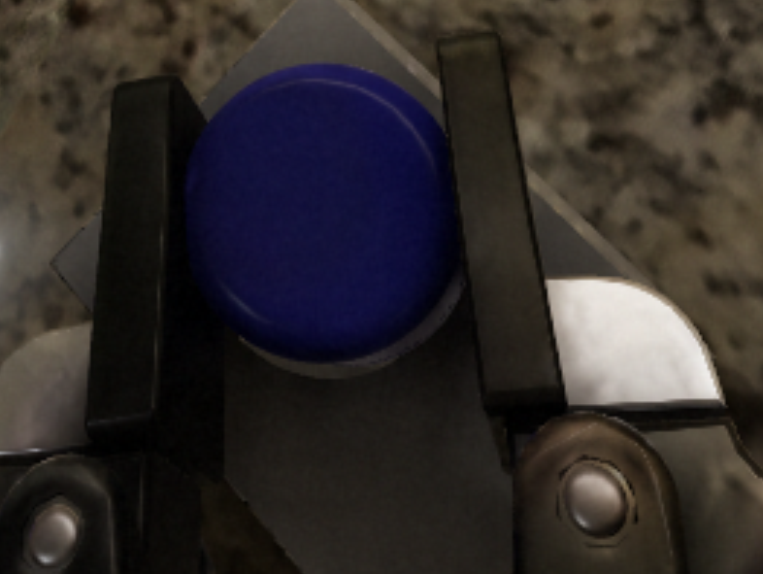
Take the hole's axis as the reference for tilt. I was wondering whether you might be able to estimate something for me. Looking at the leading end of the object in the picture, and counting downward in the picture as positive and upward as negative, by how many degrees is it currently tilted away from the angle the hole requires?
+14°
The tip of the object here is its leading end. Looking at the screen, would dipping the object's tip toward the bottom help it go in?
No
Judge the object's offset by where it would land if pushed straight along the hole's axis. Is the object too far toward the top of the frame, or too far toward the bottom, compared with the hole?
Too far toward the top
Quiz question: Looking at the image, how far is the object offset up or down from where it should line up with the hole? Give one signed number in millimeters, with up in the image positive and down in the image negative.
+2 mm
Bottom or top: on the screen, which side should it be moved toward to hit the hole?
bottom
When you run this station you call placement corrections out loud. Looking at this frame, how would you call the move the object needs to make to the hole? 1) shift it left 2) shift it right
1
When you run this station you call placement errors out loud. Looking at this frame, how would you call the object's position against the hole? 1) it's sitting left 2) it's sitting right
2
